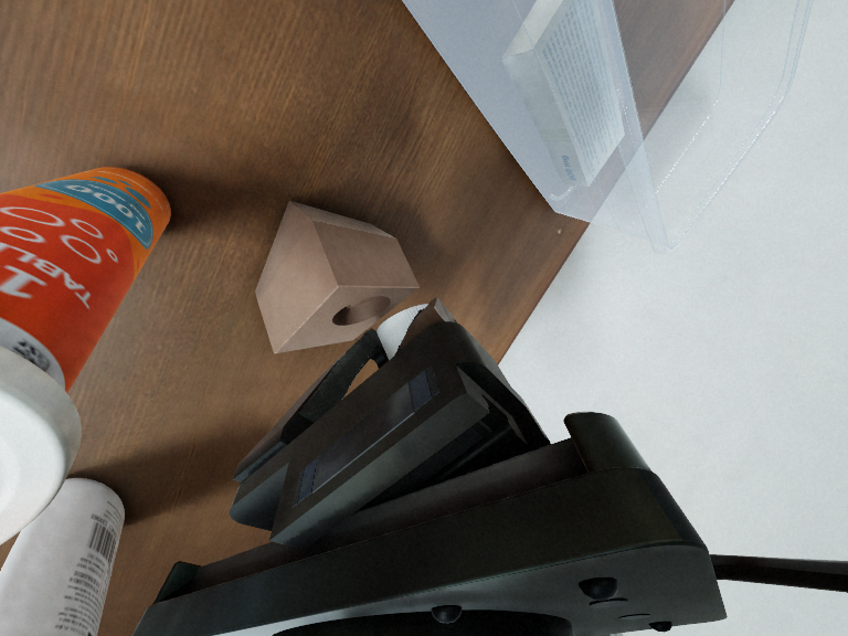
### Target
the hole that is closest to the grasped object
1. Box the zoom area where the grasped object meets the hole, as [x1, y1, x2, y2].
[310, 150, 540, 380]
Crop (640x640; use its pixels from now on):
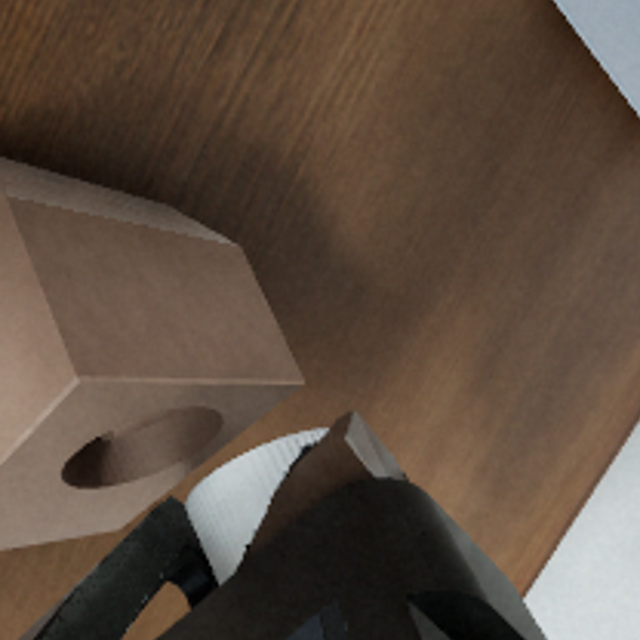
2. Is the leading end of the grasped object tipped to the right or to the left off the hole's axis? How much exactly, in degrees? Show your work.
Leading end at [266, 473]
10 mm back along its center line: [290, 525]
If it were straight, that would be at [290, 525]
The difference has a component of 0.5 px to the right
At about 5.89 px/mm, that's 0.5 / 5.89 = 0.1 mm
Its rear end leans asin(0.1 / 10) = 1° that way, so its leading end points to the left
Final answer: Left, 1°
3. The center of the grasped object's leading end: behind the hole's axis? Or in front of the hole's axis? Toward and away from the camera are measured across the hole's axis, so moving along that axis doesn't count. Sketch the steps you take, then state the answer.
Leading end at [266, 473], hole at [145, 449]
Gap along the axis ≈ 15.0 mm
Pushed straight in, it lands at [233, 398]
Its miss has a component of 13.6 px toward the viewer
Scale that way ≈ 1.92 px/mm
Offset = 13.6 / 1.92 = 7.1 mm
Final answer: In front
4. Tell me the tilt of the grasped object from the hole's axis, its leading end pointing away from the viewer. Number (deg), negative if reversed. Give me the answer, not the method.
2
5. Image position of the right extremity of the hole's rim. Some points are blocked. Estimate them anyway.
[223, 417]
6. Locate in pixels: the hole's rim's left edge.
[64, 483]
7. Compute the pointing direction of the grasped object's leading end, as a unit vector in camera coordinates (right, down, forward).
[-0.42, -0.87, 0.27]
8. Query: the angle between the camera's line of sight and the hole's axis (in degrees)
70°
